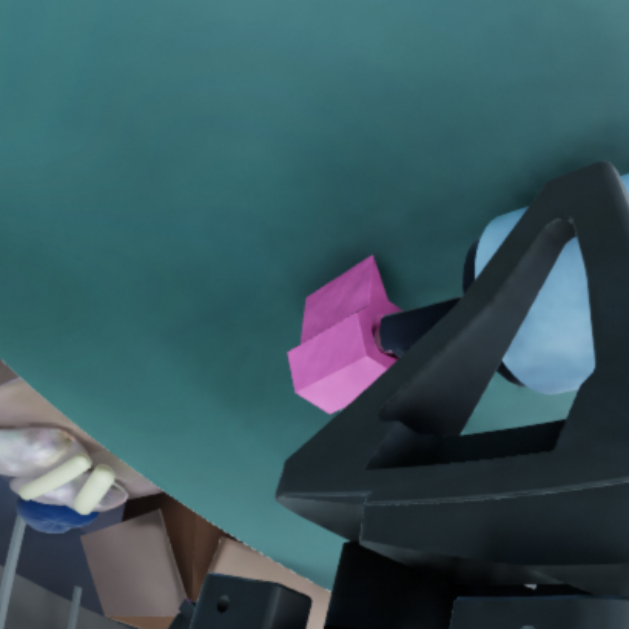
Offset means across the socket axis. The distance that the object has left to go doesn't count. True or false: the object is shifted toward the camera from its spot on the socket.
True

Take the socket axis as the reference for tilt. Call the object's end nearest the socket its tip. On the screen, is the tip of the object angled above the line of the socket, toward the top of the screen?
Yes

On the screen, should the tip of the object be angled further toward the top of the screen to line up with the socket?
No

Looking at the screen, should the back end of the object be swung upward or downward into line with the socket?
upward

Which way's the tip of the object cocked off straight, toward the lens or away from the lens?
Toward

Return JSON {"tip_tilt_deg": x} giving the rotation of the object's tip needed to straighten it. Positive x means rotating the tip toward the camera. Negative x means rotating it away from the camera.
{"tip_tilt_deg": -1.8}

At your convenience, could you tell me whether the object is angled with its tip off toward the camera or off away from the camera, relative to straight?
Toward
